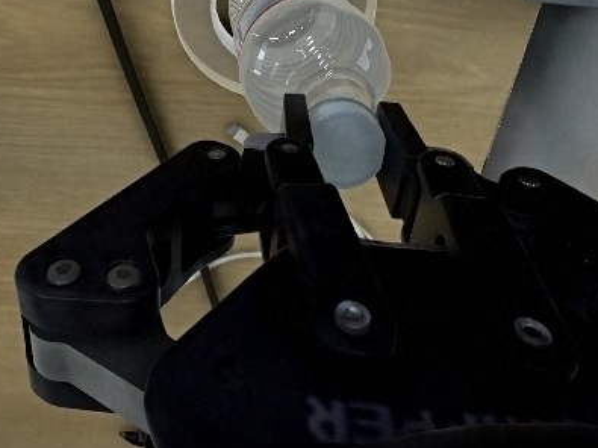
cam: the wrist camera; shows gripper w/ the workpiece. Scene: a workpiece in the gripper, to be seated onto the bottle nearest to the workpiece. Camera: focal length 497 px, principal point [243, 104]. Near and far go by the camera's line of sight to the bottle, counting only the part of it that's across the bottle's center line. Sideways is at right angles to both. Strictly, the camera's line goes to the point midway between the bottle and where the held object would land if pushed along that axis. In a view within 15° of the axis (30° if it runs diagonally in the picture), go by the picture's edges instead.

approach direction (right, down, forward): [-0.07, -0.40, 0.91]
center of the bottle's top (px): [341, 120]
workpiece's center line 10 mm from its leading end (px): [342, 149]
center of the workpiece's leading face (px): [337, 138]
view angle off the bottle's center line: 30°
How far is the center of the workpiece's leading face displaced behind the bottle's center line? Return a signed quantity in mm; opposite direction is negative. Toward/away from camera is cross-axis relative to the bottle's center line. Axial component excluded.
2.4
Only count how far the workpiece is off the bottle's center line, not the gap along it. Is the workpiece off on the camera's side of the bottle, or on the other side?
the other side
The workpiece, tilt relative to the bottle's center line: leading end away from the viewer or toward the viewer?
away
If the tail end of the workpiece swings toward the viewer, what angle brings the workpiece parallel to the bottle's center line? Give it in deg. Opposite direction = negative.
-10
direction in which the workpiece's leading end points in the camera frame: [0.03, -0.26, 0.97]
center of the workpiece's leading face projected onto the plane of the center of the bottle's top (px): [334, 131]
